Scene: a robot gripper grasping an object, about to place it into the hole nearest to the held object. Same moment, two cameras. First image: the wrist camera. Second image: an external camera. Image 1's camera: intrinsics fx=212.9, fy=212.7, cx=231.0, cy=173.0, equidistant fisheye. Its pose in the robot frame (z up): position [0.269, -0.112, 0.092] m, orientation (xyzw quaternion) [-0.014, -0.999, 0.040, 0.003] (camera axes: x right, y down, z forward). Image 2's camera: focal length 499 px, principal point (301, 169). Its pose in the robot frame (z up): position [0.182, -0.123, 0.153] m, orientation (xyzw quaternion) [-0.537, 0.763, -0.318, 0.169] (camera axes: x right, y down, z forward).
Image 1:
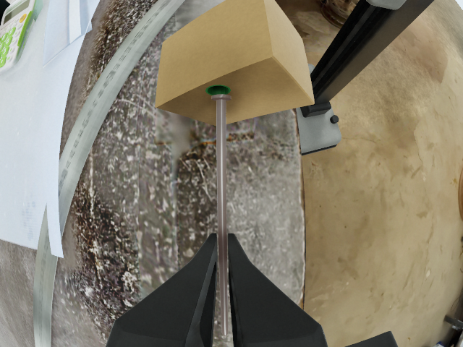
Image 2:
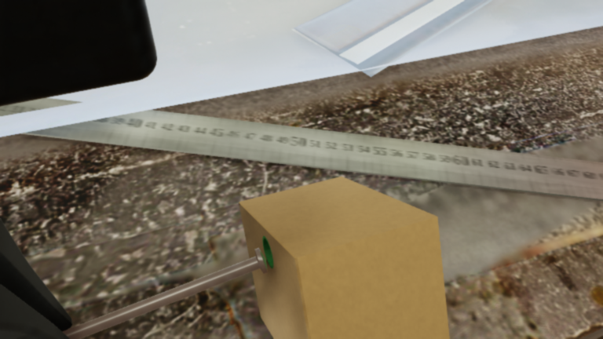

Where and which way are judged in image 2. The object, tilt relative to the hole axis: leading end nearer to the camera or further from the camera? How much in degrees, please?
Nearer, 12°

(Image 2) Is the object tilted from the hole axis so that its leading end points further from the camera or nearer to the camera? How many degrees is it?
Nearer, 12°

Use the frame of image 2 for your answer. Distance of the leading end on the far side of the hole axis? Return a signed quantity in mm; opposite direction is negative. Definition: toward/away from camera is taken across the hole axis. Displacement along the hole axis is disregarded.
0.9
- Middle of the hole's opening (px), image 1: (218, 90)
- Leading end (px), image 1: (221, 94)
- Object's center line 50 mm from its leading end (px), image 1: (221, 195)
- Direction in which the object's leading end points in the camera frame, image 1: [0.00, -0.99, -0.14]
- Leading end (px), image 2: (265, 259)
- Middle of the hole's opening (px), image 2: (267, 252)
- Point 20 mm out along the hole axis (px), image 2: (213, 267)
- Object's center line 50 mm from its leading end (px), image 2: (131, 311)
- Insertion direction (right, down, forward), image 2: [0.93, -0.22, 0.30]
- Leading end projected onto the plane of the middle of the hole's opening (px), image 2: (269, 258)
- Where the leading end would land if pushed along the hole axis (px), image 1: (221, 92)

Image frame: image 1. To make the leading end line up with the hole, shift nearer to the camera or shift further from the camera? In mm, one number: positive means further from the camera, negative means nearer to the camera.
-1.9

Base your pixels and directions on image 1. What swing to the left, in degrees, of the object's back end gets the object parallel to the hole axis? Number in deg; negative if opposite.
-1

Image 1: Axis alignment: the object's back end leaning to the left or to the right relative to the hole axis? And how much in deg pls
Left, 1°
